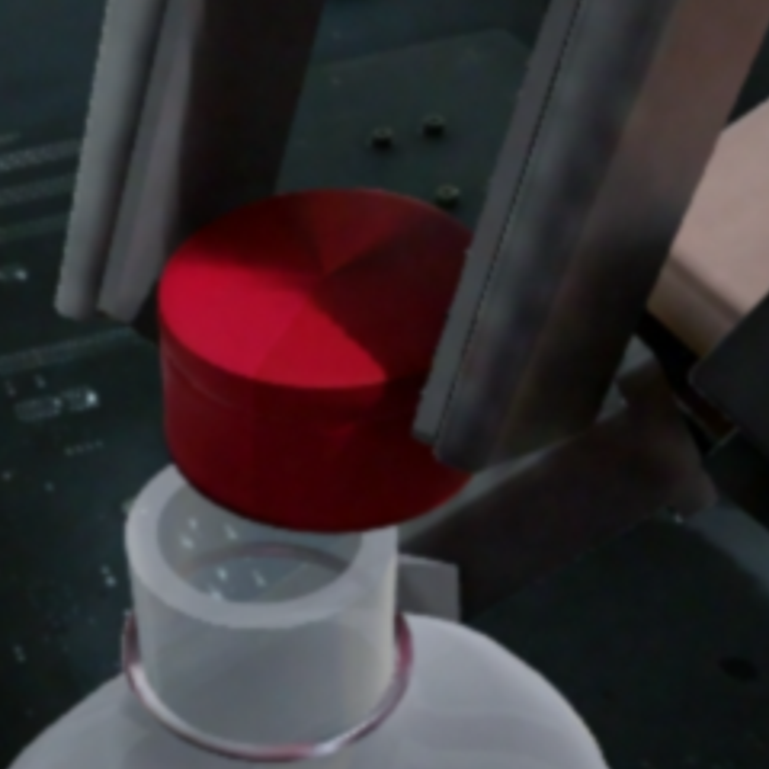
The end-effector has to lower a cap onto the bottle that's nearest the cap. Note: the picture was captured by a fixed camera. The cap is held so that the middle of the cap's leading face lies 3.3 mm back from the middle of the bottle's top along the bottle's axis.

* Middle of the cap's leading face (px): (322, 421)
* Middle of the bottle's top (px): (257, 528)
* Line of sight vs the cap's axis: 47°
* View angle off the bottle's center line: 44°
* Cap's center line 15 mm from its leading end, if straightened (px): (321, 300)
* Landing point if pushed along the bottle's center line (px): (323, 445)
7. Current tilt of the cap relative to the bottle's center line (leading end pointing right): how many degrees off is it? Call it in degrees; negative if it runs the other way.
-1
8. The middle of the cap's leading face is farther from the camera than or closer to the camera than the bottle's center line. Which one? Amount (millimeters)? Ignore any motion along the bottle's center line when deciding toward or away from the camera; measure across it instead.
Farther, 11.4 mm
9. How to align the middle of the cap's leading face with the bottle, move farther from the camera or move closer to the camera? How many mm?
Closer, 11.4 mm
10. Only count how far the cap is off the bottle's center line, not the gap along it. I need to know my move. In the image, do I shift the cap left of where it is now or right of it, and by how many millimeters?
Left of it, 6.4 mm
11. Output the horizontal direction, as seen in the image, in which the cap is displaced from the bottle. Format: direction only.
right
